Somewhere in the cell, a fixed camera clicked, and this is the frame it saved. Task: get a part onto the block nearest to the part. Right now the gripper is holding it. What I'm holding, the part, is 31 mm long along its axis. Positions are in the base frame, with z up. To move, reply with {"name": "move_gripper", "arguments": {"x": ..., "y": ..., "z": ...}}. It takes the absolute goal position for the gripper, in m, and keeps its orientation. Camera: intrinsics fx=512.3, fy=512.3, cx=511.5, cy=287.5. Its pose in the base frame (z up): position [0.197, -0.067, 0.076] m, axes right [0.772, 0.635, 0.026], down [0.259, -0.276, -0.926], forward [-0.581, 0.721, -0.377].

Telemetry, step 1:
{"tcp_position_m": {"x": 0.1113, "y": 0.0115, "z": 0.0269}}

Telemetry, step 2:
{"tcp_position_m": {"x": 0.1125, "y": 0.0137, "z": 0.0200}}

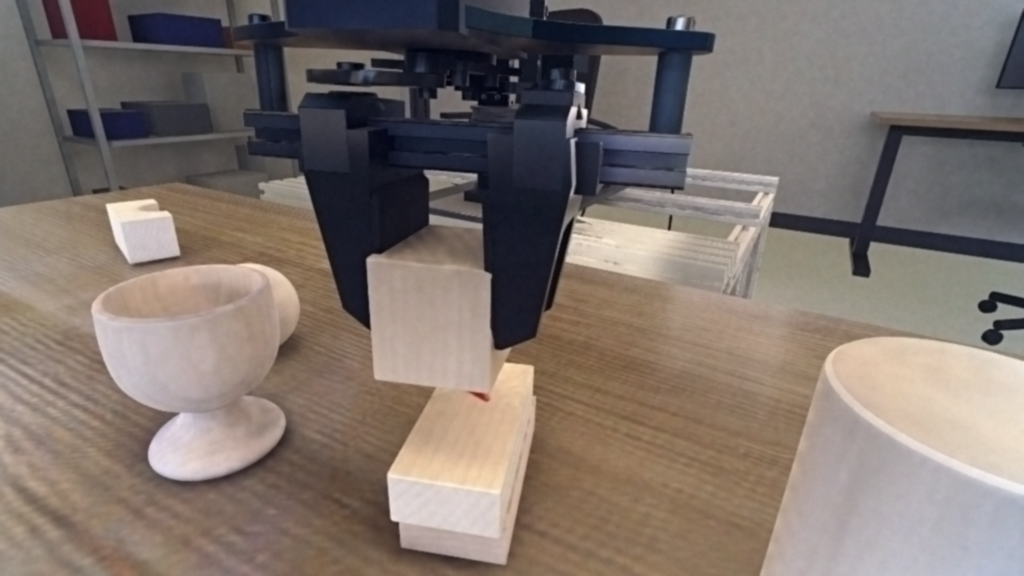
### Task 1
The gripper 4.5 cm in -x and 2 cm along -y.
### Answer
{"name": "move_gripper", "arguments": {"x": 0.0675, "y": -0.0063, "z": 0.0200}}
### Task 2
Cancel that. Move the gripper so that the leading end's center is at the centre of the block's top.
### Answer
{"name": "move_gripper", "arguments": {"x": 0.1103, "y": 0.0241, "z": -0.0032}}
